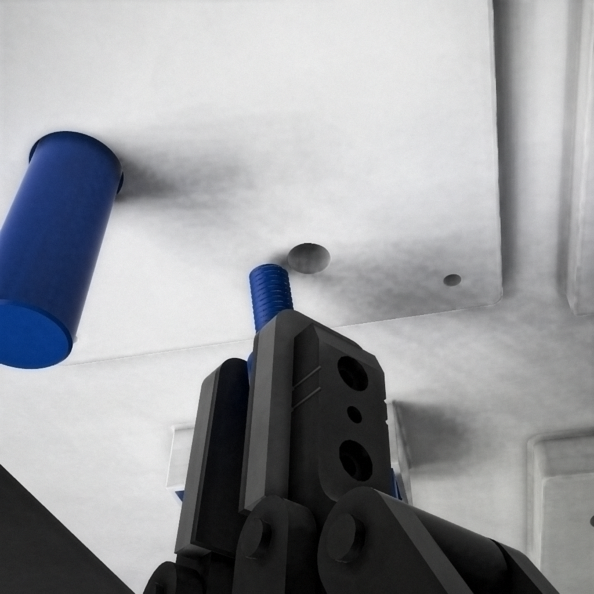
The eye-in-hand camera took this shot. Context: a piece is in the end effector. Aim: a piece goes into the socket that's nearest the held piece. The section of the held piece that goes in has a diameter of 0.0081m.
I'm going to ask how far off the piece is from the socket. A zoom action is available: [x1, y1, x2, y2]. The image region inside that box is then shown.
[180, 180, 360, 360]
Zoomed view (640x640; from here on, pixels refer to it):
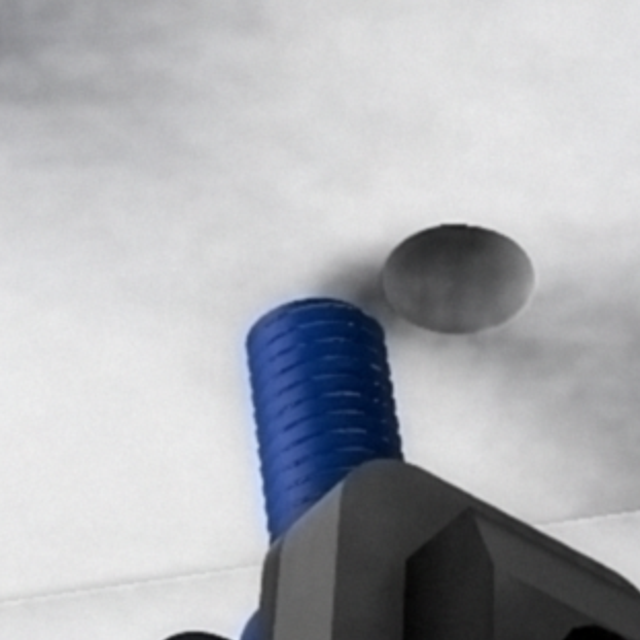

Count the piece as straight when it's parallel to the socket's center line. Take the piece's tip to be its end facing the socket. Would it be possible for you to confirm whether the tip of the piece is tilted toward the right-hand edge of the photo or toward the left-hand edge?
It is tilted toward the left-hand edge.

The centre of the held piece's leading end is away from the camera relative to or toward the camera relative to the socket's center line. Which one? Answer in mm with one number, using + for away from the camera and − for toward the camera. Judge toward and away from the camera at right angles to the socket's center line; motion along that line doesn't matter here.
0.3

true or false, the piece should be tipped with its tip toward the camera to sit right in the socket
false

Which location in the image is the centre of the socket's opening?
(458, 281)

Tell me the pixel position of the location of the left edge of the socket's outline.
(383, 279)

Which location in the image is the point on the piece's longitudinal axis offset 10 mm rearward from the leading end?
(334, 477)

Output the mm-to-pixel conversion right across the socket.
16.8

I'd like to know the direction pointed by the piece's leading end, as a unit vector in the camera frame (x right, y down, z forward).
[-0.13, -0.80, 0.59]

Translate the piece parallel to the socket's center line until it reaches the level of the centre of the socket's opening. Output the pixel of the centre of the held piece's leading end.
(317, 281)
